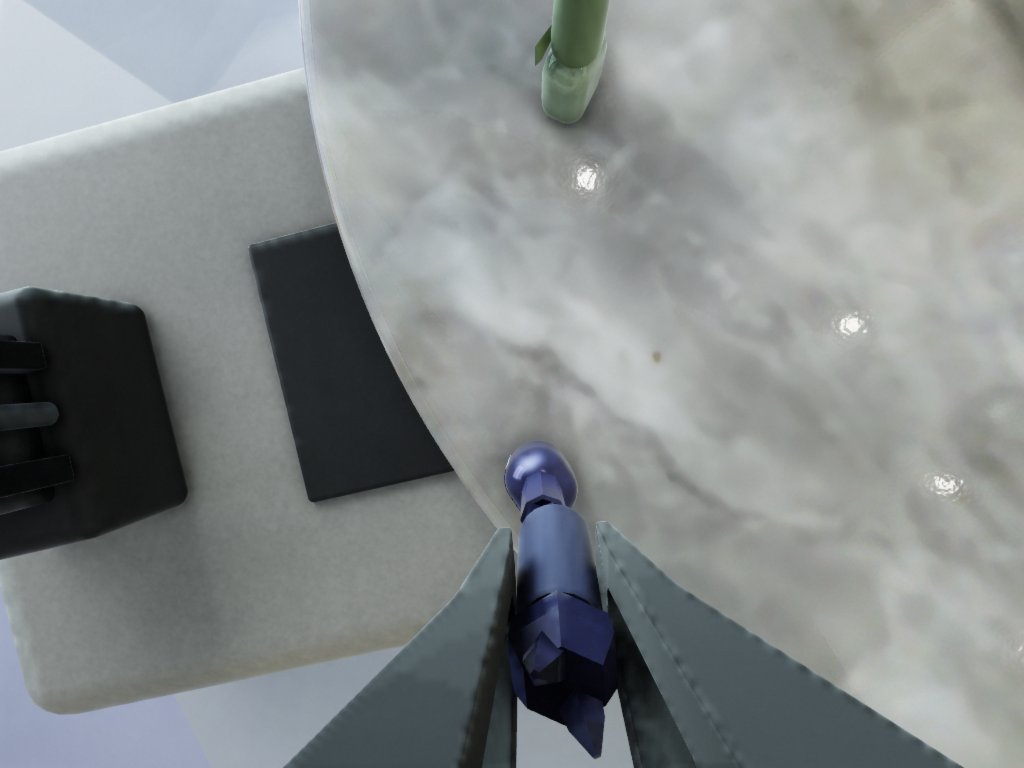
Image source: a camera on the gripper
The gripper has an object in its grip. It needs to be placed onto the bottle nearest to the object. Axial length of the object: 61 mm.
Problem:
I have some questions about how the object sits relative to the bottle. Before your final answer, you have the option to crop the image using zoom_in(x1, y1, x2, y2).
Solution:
zoom_in(440, 450, 660, 670)
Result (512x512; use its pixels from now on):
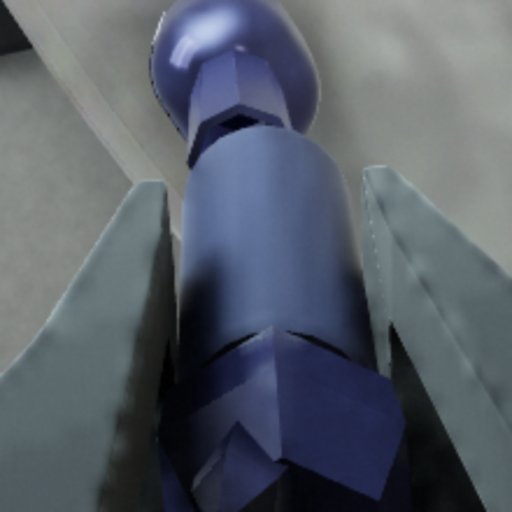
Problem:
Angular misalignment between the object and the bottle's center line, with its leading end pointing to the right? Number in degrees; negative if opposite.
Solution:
1
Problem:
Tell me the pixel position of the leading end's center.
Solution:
(266, 203)
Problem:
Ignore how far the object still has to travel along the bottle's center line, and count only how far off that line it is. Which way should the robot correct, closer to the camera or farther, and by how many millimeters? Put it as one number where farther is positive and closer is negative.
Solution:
+0.7 mm
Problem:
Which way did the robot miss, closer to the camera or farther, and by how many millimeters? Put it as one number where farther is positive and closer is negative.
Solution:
-0.7 mm
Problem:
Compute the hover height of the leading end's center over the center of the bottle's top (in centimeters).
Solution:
2.08 cm
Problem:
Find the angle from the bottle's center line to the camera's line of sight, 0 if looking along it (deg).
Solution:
17°
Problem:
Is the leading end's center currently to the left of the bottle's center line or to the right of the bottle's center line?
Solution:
right
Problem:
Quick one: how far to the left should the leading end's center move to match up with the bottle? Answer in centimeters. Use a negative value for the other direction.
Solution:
0.26
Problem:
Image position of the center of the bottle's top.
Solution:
(242, 159)
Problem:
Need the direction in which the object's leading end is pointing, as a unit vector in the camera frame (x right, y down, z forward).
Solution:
[0.05, -0.16, 0.99]
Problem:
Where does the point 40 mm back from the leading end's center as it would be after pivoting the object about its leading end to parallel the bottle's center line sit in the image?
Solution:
(284, 359)
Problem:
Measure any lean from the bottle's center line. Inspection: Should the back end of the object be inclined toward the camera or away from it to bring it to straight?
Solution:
The back end should be inclined 8° toward the camera.
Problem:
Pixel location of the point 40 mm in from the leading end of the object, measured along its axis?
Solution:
(280, 419)
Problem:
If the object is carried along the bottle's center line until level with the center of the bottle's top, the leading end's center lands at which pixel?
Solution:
(260, 152)
